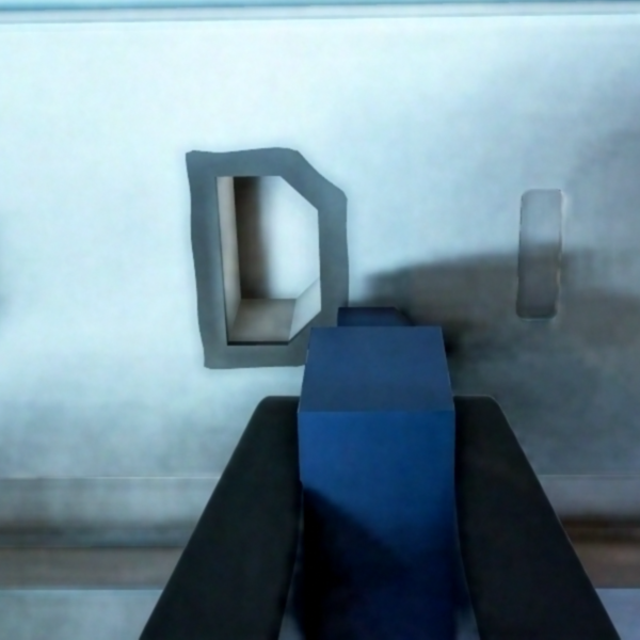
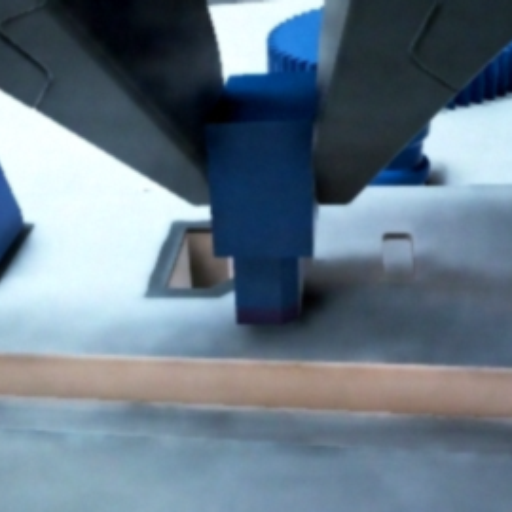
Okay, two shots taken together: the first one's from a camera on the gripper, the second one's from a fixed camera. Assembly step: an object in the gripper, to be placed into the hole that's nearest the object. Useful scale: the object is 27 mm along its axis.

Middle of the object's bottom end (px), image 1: (376, 381)
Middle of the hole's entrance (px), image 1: (270, 263)
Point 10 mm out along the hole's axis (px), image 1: (259, 306)
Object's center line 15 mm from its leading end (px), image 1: (377, 455)
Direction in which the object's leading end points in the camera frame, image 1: [0.02, -0.29, 0.96]
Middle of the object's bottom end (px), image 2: (272, 294)
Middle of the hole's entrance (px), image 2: (208, 256)
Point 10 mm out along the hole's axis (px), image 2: (204, 195)
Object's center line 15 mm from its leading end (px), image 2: (269, 188)
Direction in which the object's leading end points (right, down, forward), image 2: [0.12, 0.86, 0.50]
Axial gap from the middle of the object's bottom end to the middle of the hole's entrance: 1.4 mm
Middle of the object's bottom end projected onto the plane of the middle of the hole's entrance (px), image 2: (273, 302)
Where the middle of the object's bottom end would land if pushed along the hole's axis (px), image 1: (376, 374)
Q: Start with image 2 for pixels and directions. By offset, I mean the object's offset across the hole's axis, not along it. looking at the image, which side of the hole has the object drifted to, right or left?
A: right
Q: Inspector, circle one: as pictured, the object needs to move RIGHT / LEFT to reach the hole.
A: Left
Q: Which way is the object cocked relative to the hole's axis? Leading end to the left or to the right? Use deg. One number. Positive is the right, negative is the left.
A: 0
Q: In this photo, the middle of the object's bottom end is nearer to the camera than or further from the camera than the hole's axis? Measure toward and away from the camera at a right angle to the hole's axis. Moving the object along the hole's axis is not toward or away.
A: Nearer
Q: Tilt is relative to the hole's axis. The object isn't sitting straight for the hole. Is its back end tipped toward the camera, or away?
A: Away
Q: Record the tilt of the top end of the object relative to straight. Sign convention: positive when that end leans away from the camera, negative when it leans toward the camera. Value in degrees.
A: 4°
